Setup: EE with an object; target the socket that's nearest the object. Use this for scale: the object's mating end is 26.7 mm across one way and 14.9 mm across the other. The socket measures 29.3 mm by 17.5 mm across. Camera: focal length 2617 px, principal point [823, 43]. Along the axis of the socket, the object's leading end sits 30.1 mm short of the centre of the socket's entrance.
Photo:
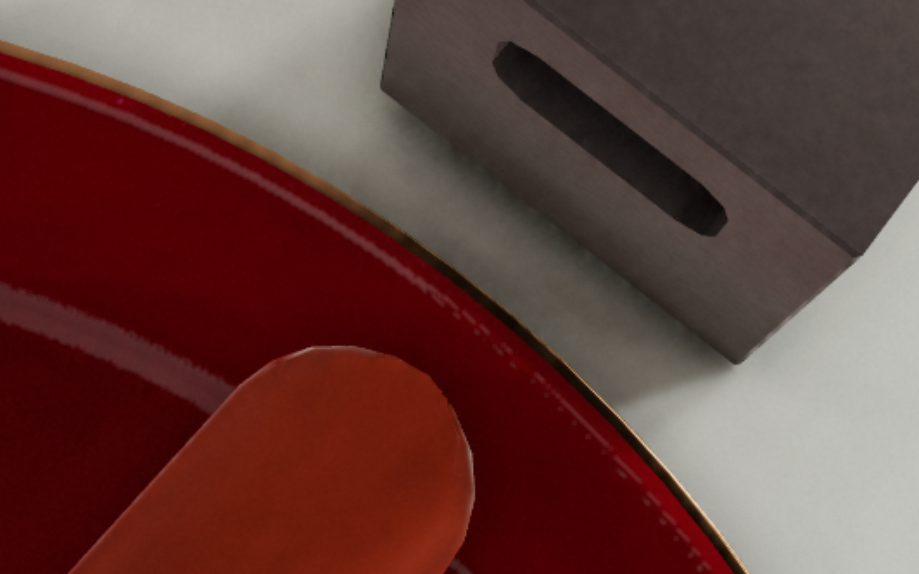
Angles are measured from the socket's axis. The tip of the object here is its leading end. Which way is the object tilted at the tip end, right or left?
Right
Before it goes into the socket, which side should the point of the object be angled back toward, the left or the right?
It should be angled back toward the left.
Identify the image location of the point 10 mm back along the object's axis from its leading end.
[359, 462]
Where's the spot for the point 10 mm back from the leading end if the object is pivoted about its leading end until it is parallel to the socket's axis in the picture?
[365, 467]
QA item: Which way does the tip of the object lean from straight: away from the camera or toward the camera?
The tip leans 2° toward the camera.
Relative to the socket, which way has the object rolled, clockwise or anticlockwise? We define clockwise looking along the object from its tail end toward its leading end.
anticlockwise
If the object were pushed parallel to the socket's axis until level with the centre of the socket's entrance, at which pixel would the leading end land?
[612, 157]
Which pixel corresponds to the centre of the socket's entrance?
[608, 140]
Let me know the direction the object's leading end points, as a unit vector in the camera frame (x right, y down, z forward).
[0.65, -0.70, 0.30]
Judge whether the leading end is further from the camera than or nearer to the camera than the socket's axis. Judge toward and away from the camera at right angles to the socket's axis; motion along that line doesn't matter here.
further
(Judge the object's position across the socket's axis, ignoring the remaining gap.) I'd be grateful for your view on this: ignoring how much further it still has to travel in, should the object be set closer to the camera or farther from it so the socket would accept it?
closer
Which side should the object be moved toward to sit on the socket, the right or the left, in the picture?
left
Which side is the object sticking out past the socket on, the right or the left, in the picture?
right
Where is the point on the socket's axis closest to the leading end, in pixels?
[422, 372]
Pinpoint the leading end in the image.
[429, 387]
